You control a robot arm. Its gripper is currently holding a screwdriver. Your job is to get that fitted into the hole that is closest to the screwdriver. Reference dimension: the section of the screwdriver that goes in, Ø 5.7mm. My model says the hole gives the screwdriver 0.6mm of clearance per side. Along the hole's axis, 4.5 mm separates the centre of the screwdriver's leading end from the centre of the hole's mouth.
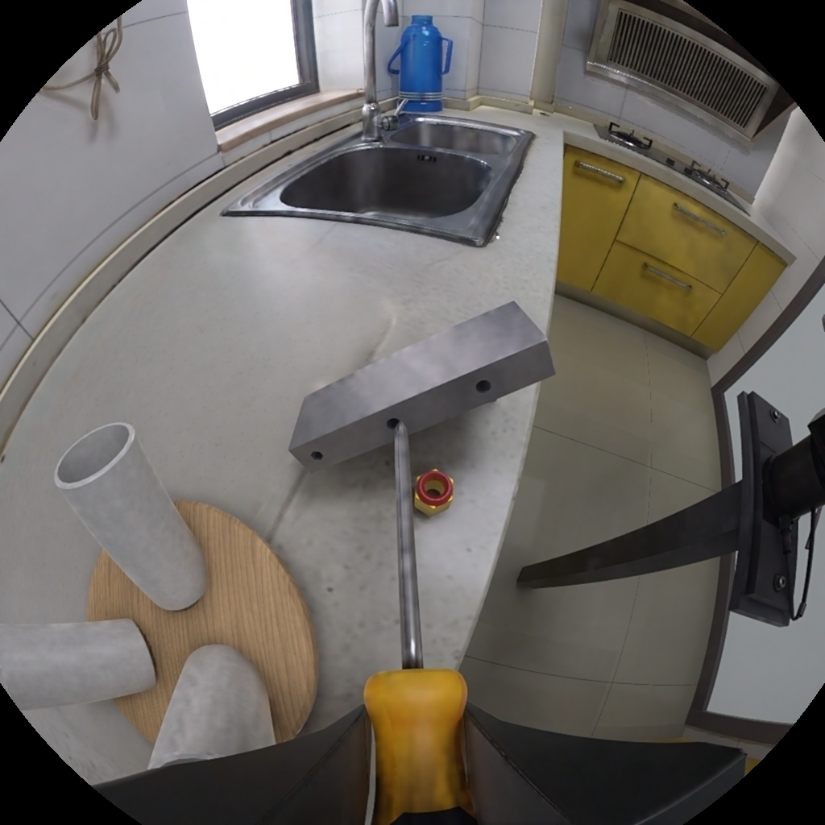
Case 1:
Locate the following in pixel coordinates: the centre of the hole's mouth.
(393, 424)
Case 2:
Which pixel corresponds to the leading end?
(400, 421)
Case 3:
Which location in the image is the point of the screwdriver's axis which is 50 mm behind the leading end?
(404, 516)
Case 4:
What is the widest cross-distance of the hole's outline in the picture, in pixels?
15 px
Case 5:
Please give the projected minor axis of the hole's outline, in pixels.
11 px
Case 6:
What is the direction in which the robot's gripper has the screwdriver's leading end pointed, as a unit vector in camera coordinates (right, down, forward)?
[-0.05, -0.63, 0.78]
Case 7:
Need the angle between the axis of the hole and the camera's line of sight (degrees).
40°
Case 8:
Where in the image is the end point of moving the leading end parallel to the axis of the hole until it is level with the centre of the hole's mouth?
(400, 415)
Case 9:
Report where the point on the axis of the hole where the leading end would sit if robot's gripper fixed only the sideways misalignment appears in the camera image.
(393, 430)
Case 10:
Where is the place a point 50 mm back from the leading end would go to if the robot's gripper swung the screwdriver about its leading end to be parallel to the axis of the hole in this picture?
(405, 516)
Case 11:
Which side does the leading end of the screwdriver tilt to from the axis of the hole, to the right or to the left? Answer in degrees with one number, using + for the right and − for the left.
0
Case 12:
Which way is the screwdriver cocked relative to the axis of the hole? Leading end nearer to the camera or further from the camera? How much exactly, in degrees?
0°
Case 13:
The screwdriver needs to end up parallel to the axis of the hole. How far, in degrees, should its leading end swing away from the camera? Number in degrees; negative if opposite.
0
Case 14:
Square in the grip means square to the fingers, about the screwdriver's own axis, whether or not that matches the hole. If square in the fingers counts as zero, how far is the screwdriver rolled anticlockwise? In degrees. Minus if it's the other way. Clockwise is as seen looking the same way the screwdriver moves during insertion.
+25
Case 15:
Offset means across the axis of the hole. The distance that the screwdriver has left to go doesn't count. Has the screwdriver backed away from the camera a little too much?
No
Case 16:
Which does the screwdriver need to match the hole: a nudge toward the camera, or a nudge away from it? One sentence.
It needs a nudge away from the camera.
